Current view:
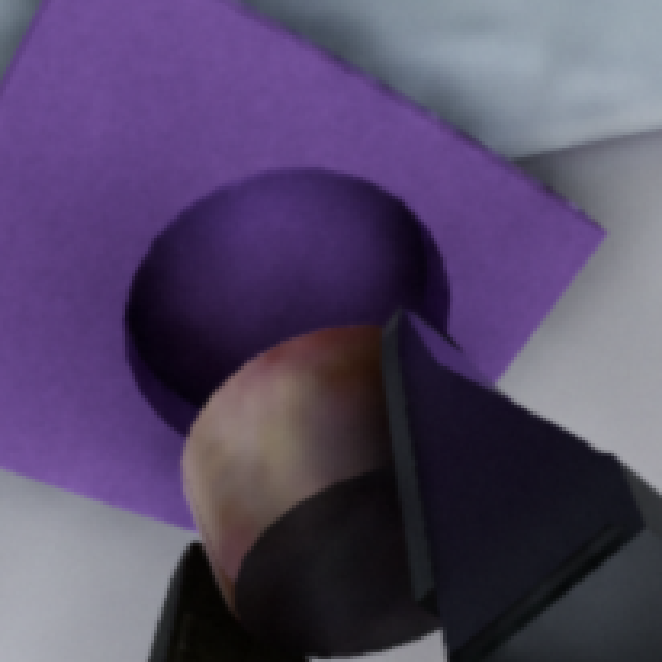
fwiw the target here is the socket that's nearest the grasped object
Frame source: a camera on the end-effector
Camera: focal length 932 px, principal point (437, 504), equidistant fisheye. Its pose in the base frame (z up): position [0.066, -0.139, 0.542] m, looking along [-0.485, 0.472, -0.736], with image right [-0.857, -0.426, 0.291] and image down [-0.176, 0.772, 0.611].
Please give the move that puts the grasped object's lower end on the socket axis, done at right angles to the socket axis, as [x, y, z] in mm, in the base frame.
[12.7, -15.4, 0.0]
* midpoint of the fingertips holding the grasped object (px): (345, 475)
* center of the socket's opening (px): (290, 325)
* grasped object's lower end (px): (334, 442)
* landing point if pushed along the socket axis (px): (323, 413)
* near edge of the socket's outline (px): (238, 177)

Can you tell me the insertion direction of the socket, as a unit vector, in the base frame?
[0.00, 0.00, -1.00]
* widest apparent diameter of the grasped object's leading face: 302 px
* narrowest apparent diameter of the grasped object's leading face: 209 px

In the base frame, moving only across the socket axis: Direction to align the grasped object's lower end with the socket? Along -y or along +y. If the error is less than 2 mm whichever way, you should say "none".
-y
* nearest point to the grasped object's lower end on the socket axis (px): (300, 352)
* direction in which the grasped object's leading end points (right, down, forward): [-0.32, -0.72, 0.61]
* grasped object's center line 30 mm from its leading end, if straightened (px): (374, 551)

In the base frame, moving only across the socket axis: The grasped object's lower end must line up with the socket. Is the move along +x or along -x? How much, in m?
+x, 0.0127 m
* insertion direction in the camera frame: [-0.29, -0.61, 0.74]
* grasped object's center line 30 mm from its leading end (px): (382, 571)

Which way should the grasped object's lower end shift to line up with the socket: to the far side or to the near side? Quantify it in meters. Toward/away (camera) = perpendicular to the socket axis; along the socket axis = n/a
near side, 0.0200 m

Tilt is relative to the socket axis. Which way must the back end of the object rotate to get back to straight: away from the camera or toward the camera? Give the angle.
Toward the camera, 10°

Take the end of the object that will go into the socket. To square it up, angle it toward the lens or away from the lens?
Away from the lens
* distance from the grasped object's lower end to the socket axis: 0.0200 m
